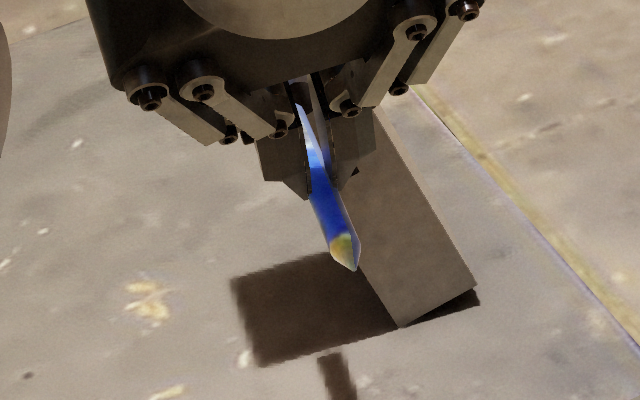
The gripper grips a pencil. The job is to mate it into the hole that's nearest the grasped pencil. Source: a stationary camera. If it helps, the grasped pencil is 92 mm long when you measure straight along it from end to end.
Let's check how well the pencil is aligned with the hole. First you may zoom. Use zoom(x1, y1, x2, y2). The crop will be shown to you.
zoom(240, 50, 350, 160)
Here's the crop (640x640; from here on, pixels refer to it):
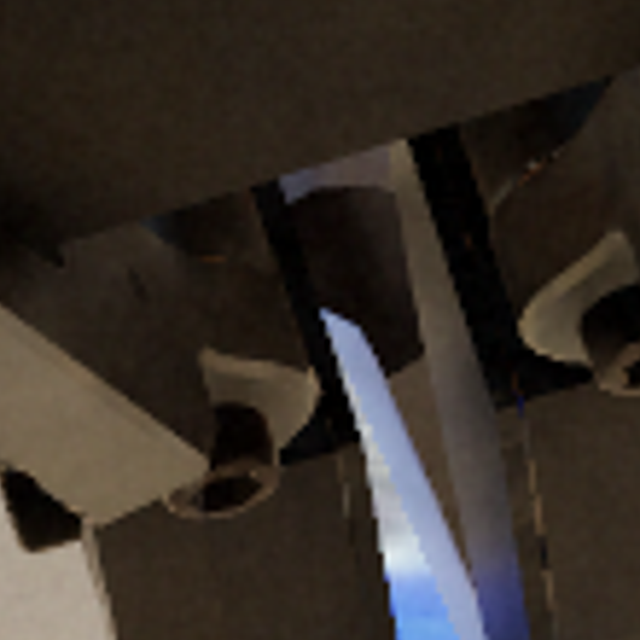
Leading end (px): (295, 381)
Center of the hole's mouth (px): (339, 289)
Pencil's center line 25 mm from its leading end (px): (388, 606)
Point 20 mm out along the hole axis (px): (425, 493)
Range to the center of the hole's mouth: 73.2 cm
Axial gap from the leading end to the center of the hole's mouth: 2 mm
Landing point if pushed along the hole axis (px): (287, 360)

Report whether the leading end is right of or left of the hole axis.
Left

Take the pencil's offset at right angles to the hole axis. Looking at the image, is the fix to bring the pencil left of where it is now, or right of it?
The fix is to bring it right.

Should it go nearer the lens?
Yes

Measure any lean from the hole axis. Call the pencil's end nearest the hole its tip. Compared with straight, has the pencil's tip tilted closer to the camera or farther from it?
Farther from the camera.

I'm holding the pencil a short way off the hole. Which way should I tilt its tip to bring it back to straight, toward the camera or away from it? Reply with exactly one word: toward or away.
toward
